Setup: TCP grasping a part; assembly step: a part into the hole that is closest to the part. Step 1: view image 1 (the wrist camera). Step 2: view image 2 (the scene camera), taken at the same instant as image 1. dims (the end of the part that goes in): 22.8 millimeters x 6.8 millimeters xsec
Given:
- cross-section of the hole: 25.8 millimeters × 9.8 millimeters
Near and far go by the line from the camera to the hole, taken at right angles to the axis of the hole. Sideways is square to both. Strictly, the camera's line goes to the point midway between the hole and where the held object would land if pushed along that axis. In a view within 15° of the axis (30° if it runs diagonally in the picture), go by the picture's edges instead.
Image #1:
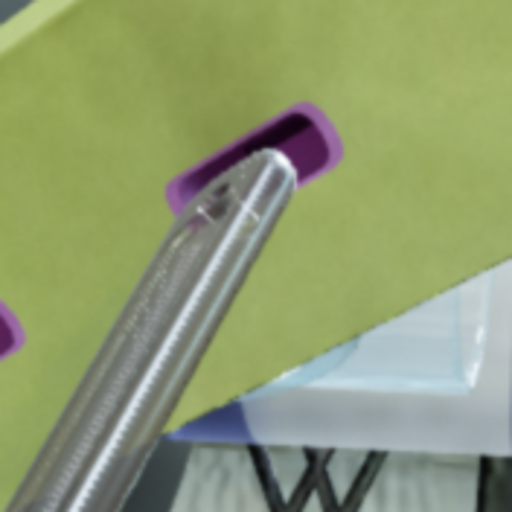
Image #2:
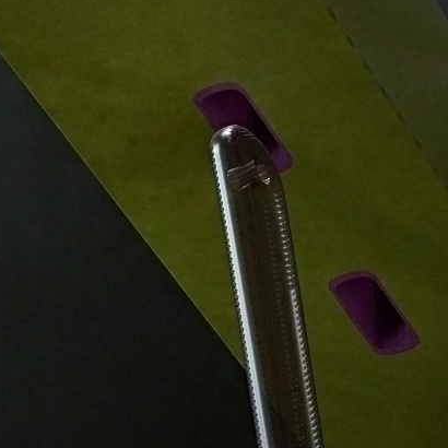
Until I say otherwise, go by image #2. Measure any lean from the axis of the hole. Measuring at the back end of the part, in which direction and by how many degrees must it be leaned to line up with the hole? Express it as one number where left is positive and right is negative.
+9°
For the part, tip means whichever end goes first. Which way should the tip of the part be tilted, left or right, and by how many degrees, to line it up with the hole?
Right, 9 degrees
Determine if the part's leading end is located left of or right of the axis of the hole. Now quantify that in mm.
0 mm
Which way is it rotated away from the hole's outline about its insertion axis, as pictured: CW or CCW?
CCW
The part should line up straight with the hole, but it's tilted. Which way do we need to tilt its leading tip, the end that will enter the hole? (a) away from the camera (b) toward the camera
a
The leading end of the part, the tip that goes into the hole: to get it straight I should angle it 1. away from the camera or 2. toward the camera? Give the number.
1
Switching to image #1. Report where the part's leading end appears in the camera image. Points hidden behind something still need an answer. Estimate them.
(251, 175)
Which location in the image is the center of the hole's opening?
(252, 173)
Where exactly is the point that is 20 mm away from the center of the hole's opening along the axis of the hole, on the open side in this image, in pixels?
(221, 226)
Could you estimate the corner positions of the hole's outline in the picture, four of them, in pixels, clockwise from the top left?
(169, 186), (303, 105), (338, 159), (204, 236)
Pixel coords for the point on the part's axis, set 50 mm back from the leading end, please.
(136, 372)
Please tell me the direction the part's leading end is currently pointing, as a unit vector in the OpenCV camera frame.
[0.33, -0.69, 0.64]
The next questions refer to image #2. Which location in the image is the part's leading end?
(241, 136)
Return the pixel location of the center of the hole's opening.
(244, 130)
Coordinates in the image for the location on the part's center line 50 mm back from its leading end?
(271, 332)
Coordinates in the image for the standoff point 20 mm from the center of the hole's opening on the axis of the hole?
(241, 200)
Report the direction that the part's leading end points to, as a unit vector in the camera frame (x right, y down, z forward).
[-0.09, -0.81, 0.58]
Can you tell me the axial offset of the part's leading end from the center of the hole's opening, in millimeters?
2 mm
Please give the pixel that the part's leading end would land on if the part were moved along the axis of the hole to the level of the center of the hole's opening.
(241, 129)
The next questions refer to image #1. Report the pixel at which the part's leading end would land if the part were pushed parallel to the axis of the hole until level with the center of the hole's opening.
(254, 170)
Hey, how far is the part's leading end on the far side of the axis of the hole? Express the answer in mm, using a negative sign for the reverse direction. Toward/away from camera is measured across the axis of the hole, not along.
-1
